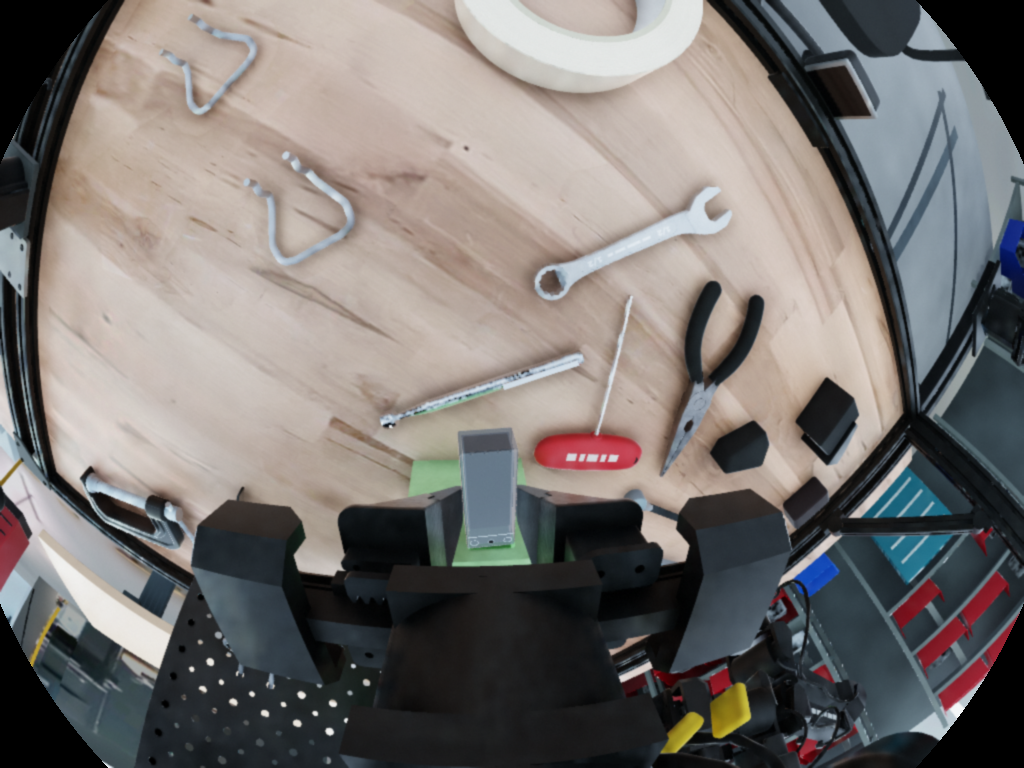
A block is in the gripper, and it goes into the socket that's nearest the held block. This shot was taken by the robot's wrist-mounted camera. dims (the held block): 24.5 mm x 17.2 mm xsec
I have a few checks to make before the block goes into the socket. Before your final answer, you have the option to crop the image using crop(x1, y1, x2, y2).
crop(390, 400, 580, 590)
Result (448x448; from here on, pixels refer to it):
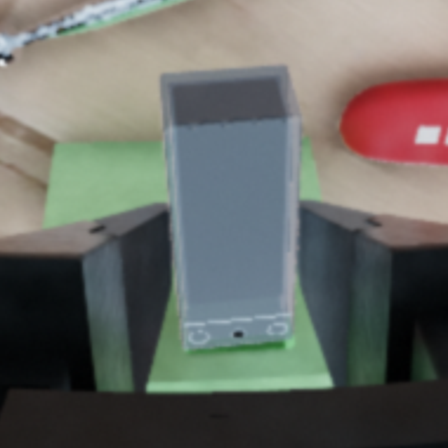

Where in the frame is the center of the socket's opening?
(237, 320)

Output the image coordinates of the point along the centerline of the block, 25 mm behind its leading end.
(231, 243)

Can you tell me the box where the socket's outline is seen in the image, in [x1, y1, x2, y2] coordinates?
[182, 289, 295, 353]

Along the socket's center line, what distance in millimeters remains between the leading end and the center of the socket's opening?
11 mm

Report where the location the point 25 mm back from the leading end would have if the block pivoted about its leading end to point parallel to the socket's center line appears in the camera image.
(233, 243)

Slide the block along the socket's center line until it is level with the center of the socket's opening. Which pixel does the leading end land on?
(234, 345)

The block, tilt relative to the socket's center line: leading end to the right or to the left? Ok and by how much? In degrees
0.7 degrees right

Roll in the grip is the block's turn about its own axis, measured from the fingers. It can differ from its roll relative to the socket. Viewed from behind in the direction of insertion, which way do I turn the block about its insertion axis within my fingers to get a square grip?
Clockwise

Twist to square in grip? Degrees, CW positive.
+5.6°

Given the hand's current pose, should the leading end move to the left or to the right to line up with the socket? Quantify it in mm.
1 mm right

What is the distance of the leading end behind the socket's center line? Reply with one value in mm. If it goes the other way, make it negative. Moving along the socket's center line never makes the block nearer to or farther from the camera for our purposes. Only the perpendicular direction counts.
-7

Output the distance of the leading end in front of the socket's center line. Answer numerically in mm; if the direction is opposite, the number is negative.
7

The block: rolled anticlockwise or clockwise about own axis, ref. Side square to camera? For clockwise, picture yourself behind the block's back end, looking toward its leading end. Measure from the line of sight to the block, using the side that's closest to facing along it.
Anticlockwise
